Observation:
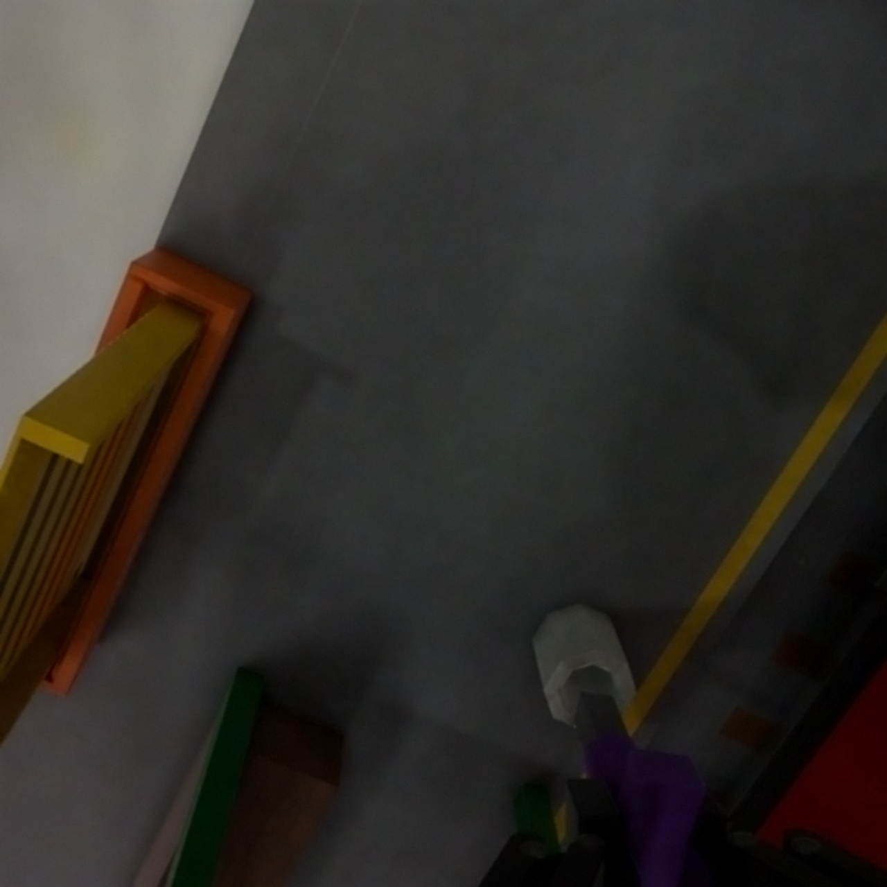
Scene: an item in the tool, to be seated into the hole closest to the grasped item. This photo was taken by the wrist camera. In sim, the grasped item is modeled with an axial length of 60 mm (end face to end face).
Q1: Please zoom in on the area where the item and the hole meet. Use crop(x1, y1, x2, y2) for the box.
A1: crop(470, 570, 690, 790)
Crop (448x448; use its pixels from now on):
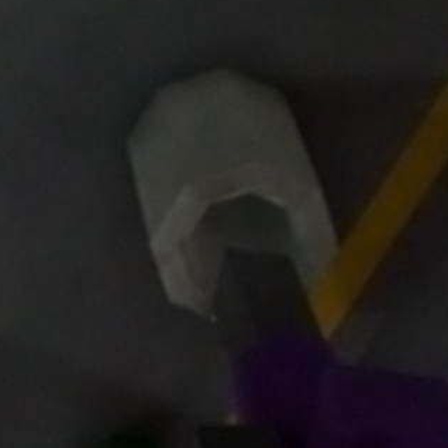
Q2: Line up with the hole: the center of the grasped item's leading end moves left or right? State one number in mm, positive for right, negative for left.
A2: 0.6
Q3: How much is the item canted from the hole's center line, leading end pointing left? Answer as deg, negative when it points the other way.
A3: 2
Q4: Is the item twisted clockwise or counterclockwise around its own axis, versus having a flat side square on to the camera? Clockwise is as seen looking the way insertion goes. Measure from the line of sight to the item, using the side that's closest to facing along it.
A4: Clockwise
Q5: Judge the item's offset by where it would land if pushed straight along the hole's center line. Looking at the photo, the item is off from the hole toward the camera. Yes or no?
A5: Yes
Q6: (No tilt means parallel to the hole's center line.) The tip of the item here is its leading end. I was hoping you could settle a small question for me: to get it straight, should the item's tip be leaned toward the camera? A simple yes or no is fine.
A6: Yes
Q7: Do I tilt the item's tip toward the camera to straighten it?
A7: Yes.
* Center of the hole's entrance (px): (245, 247)
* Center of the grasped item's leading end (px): (247, 269)
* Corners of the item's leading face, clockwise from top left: (224, 239), (281, 247), (269, 299), (213, 291)
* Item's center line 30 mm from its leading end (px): (300, 414)
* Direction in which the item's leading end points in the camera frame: [-0.03, -0.23, 0.97]
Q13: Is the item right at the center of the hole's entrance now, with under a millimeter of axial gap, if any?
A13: No
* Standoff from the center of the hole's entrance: 10.8 mm
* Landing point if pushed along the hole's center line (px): (231, 217)
